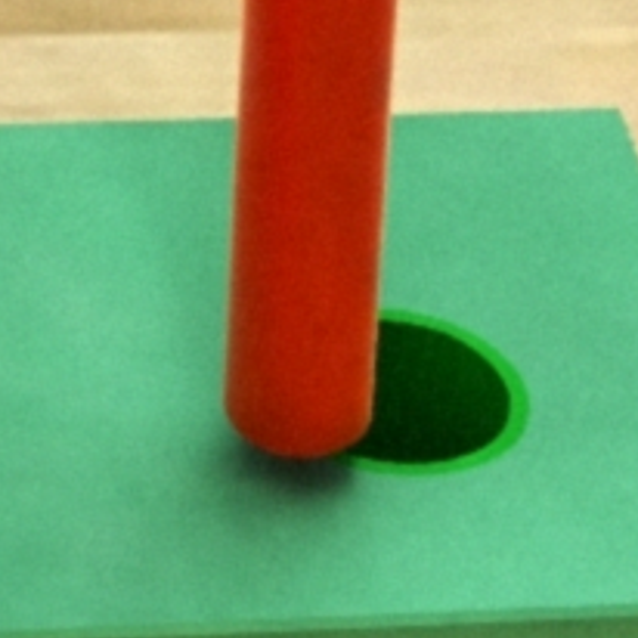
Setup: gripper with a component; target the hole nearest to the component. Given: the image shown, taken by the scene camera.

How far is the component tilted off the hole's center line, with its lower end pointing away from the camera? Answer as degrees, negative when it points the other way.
6.4
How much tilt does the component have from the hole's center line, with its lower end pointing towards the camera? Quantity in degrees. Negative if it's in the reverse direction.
-6.4
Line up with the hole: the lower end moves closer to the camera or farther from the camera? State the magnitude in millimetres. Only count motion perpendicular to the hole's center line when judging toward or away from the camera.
7.7 mm farther
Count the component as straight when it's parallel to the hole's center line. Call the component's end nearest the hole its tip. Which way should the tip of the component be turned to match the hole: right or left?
Left
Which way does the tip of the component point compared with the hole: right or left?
Right
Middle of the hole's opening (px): x=391, y=390
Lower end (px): x=297, y=404
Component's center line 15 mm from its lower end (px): x=307, y=215
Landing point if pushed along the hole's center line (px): x=291, y=449
